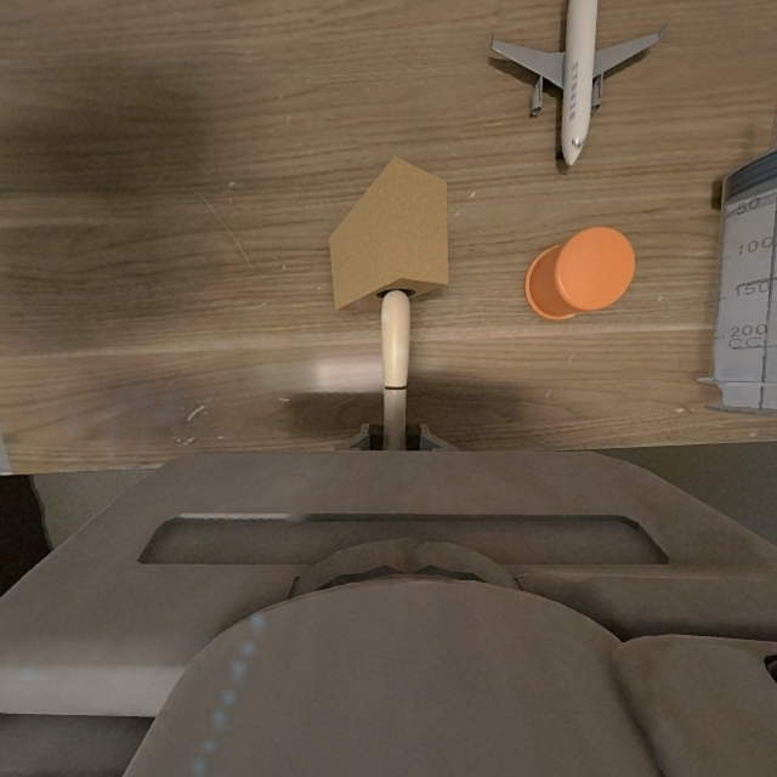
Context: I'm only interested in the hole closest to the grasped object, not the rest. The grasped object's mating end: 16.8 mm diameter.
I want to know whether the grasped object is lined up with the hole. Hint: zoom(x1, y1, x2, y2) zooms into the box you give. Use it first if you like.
zoom(320, 240, 490, 410)
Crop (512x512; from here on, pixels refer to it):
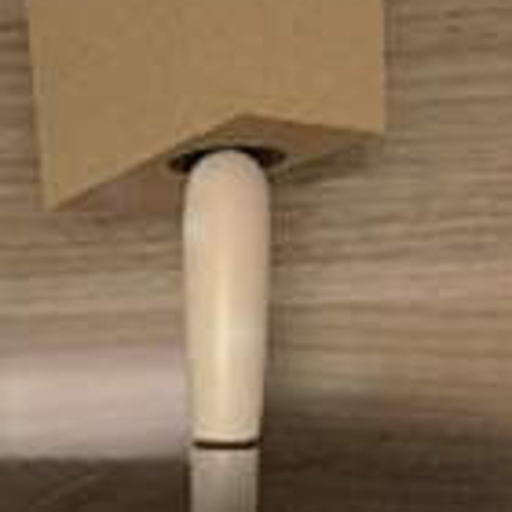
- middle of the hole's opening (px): (226, 161)
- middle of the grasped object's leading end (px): (228, 152)
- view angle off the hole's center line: 76.9°
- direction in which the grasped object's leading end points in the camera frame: [0.01, -0.99, -0.17]
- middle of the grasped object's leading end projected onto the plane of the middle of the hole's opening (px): (227, 143)
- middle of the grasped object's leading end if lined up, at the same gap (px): (227, 169)

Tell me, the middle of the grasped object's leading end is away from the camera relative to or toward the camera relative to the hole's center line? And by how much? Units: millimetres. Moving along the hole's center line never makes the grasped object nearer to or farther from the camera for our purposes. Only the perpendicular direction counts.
Can't tell exactly from this view: somewhere between 23.0 mm toward and 9.0 mm toward. A closer look or another angle would help.

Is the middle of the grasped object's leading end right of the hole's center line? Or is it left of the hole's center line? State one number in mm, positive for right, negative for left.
0.3

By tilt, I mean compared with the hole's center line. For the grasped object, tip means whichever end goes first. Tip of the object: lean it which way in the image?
Left

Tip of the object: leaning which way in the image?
Right

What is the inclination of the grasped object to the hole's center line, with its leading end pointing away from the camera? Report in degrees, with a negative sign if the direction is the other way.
-1.3
